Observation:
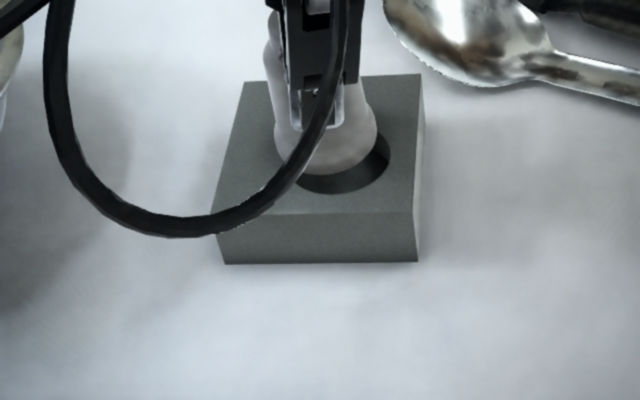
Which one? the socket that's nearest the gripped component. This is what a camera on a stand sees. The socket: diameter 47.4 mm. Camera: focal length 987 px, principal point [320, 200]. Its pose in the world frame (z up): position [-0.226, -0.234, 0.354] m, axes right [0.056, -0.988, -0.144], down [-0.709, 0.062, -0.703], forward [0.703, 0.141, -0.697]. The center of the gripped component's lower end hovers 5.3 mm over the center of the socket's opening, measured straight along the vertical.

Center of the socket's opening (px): [337, 157]
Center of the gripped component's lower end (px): [326, 137]
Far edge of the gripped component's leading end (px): [320, 102]
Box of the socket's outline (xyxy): [286, 123, 390, 194]
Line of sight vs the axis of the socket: 48°
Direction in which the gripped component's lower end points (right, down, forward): [0.16, 0.62, 0.76]
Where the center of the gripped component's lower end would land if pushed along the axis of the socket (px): [328, 146]
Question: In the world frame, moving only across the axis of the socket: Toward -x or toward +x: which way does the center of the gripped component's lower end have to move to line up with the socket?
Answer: -x
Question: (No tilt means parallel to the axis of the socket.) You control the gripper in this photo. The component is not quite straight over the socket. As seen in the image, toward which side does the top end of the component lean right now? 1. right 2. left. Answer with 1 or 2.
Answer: 2
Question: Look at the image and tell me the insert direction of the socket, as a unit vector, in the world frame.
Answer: [0.00, 0.00, -1.00]
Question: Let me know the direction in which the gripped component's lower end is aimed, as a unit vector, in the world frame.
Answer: [0.10, -0.01, -0.99]
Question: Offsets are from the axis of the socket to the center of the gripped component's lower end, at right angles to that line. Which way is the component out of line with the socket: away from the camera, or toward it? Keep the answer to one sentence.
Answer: It is out of line away from the camera.
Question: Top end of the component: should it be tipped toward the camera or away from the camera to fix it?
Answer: away
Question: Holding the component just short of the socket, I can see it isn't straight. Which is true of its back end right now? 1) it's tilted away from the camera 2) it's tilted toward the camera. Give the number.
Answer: 2
